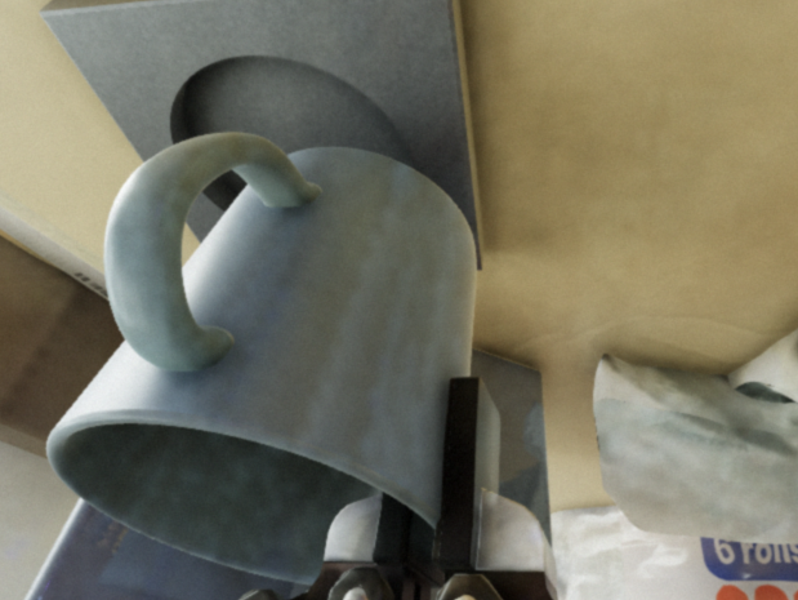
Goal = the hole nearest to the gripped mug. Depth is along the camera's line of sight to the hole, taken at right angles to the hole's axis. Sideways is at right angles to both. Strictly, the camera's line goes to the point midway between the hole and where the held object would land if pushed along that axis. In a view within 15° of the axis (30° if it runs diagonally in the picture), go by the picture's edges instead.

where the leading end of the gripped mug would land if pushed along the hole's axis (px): (373, 192)
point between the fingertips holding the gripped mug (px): (451, 398)
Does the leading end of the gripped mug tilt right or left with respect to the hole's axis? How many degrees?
right, 4°
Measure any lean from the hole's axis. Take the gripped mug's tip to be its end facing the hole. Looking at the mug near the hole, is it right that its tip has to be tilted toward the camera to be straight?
Yes
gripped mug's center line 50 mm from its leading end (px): (311, 374)
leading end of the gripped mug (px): (358, 247)
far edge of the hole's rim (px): (275, 238)
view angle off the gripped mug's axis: 46°
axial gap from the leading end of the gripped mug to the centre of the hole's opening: 26 mm
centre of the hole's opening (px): (293, 167)
